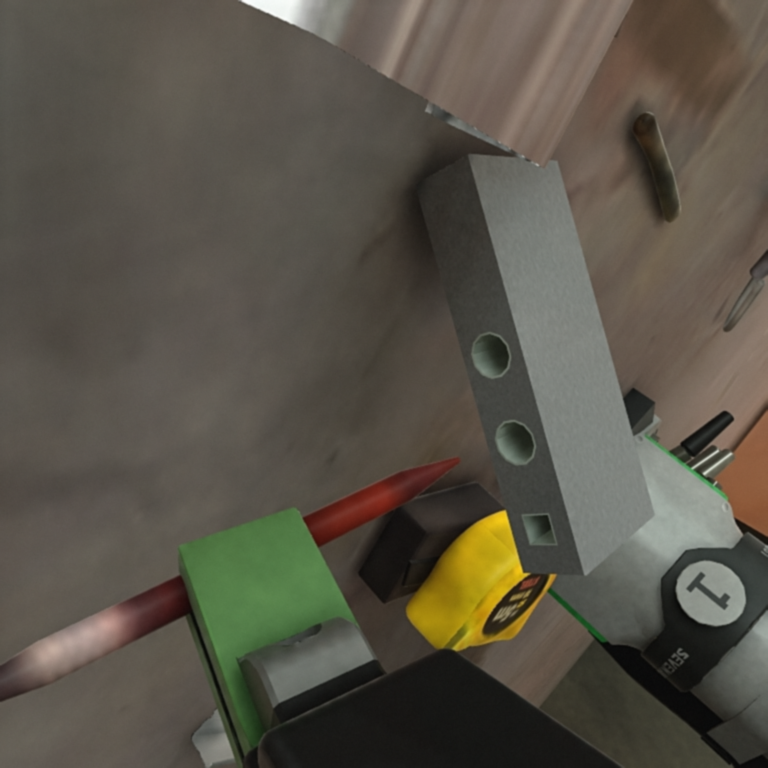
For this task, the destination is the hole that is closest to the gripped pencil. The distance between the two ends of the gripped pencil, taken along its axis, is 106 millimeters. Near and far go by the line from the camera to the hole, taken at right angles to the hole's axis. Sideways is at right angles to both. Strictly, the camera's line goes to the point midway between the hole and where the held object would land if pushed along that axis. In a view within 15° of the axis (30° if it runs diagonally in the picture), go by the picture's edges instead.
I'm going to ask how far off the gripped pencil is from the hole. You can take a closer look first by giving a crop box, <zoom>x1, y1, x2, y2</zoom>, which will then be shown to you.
<zoom>350, 280, 600, 530</zoom>
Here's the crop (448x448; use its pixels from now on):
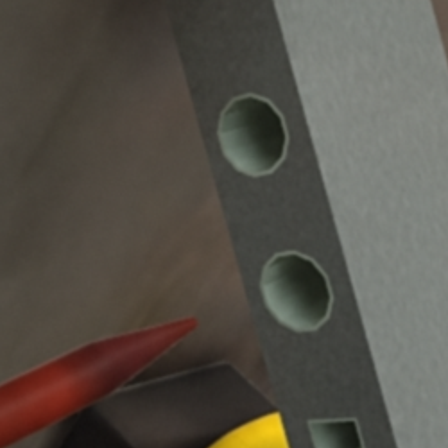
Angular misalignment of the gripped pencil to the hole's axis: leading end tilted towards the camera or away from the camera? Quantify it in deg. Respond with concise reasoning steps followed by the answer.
Leading end at (196, 320)
30 mm back along its center line: (19, 407)
If it were straight, that would be at (42, 392)
The difference has a component of 31.5 px away from the camera
At about 5.31 px/mm, that's 31.5 / 5.31 = 5.9 mm
Its back end leans asin(5.9 / 30) = 11° that way, so its leading end points towards the camera
=> 11° towards
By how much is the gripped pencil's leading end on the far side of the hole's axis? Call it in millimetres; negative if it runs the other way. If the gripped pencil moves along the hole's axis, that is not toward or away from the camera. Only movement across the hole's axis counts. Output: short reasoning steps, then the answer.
Leading end at (196, 320), hole at (295, 291)
Gap along the axis ≈ 19.6 mm
Pushed straight in, it lands at (276, 283)
Its miss has a component of 13.0 px away from the camera
Scale that way ≈ 5.47 px/mm
Offset = 13.0 / 5.47 = 2.4 mm
=> 2.4
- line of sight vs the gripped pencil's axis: 53°
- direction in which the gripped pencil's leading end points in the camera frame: [0.78, -0.29, 0.55]
